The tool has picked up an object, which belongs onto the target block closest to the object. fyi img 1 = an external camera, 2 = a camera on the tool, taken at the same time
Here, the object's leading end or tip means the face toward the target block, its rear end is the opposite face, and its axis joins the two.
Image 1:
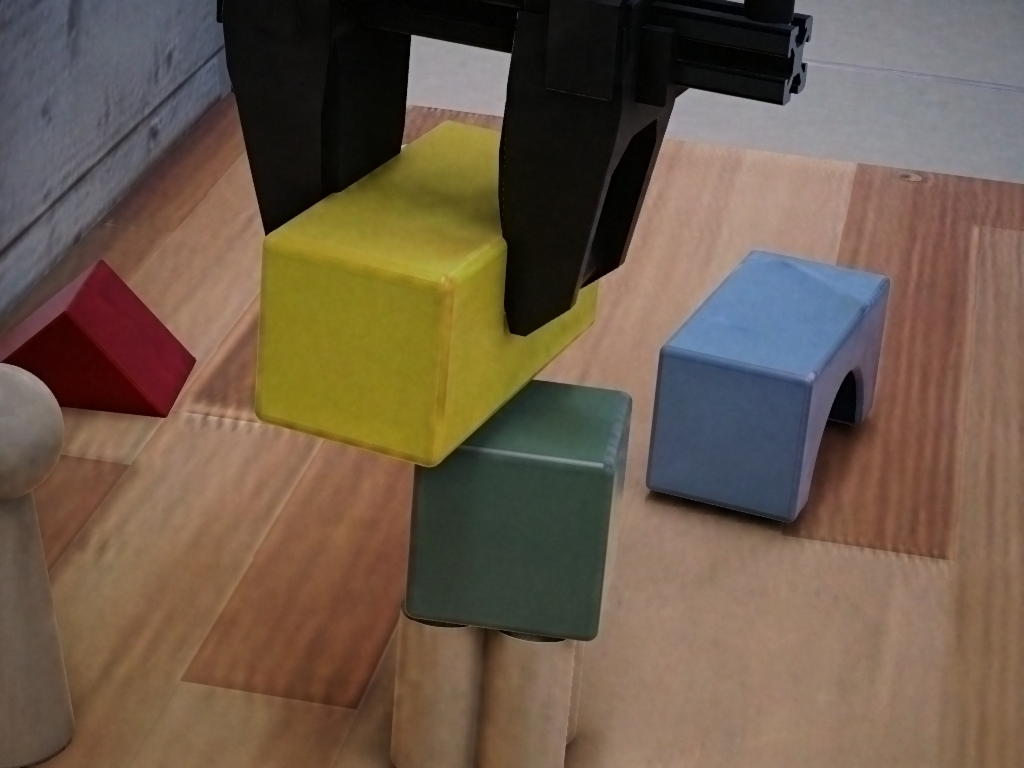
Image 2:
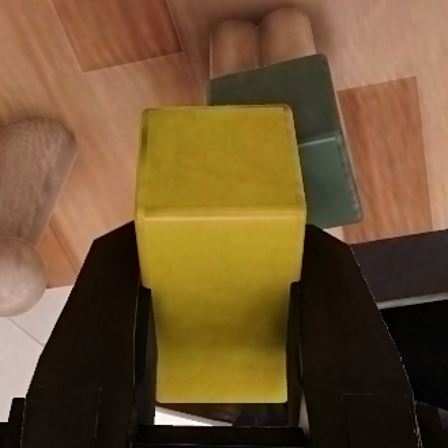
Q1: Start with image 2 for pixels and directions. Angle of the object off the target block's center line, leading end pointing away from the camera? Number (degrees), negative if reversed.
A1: -1
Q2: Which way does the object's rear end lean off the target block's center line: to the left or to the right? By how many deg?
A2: right, 1°
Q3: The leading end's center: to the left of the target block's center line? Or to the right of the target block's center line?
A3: left
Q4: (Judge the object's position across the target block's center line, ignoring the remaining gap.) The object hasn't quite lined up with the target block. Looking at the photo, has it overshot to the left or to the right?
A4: It has overshot to the left.
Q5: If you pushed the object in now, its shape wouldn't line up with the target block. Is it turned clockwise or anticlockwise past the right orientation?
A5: It's turned clockwise past it.
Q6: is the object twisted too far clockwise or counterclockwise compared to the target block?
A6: clockwise
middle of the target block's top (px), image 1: [527, 414]
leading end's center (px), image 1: [432, 372]
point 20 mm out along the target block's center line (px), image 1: [538, 288]
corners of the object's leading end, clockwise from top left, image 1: [249, 423], [431, 285], [597, 326], [434, 474]
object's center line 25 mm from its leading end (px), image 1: [445, 215]
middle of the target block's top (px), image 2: [287, 194]
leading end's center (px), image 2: [217, 209]
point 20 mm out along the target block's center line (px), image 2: [295, 267]
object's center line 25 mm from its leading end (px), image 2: [220, 306]
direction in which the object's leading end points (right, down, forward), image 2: [0.03, -0.66, 0.75]
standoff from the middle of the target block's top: 3.4 mm
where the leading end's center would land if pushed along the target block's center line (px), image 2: [216, 198]
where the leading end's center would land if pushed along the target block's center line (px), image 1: [431, 393]
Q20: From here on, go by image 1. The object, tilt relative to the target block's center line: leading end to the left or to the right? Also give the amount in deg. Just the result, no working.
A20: 0°
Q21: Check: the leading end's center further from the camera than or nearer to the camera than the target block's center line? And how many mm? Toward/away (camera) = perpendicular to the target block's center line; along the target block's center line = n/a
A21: further, 4.8 mm
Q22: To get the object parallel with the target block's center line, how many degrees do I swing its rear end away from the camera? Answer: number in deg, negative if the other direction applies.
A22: 1
